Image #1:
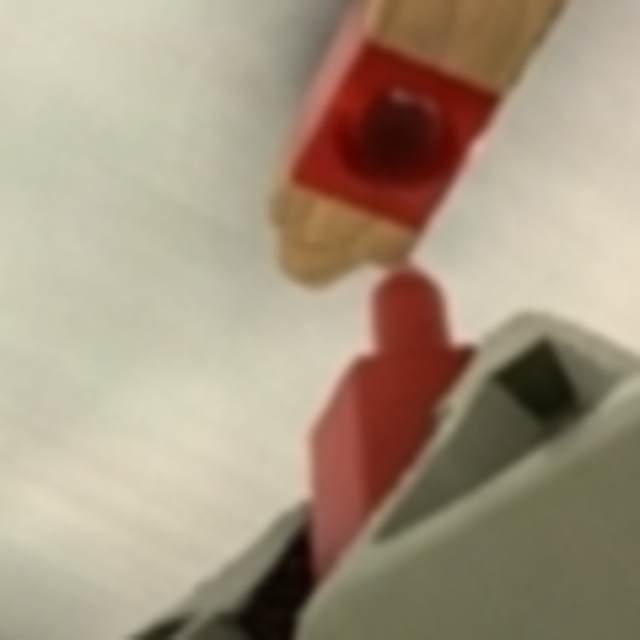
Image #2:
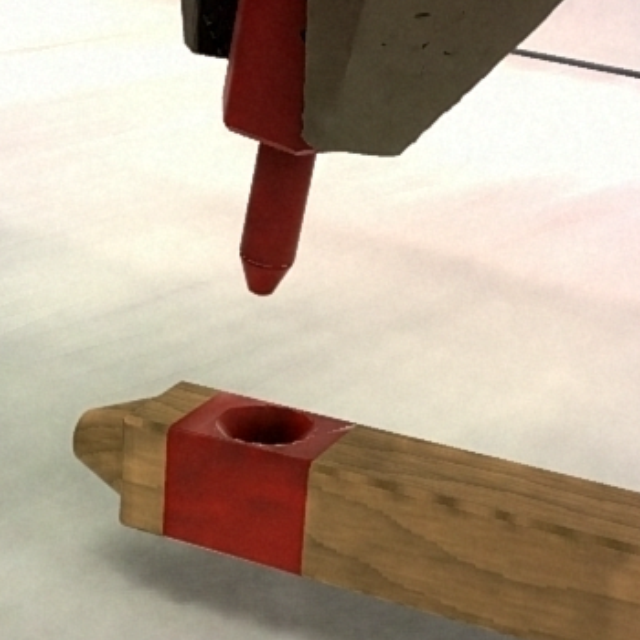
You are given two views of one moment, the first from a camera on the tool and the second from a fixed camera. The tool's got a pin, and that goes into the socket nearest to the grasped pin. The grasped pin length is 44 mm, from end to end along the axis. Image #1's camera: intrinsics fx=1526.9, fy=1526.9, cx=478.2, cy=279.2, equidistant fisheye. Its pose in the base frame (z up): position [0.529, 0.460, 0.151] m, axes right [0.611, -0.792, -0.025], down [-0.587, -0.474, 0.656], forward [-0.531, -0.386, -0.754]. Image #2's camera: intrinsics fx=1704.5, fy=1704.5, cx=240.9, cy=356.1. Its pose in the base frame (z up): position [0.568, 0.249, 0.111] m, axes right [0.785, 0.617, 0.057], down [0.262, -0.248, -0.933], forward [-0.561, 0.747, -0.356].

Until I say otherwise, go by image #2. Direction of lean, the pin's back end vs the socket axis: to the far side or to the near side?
near side
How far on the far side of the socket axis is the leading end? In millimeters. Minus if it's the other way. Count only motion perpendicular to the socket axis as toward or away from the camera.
-2.0
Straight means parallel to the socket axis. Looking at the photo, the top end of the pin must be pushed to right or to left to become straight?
left
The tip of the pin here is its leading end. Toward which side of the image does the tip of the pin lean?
Left
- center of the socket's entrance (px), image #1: (395, 141)
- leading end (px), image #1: (403, 274)
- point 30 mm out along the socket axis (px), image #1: (372, 342)
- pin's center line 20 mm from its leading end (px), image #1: (420, 409)
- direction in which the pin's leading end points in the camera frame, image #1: [-0.11, -0.56, 0.82]
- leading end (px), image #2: (260, 291)
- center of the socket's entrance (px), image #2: (265, 424)
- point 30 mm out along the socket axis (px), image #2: (280, 200)
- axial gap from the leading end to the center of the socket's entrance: 18.8 mm
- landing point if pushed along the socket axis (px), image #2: (251, 429)
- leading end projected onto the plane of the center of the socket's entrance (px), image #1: (415, 155)
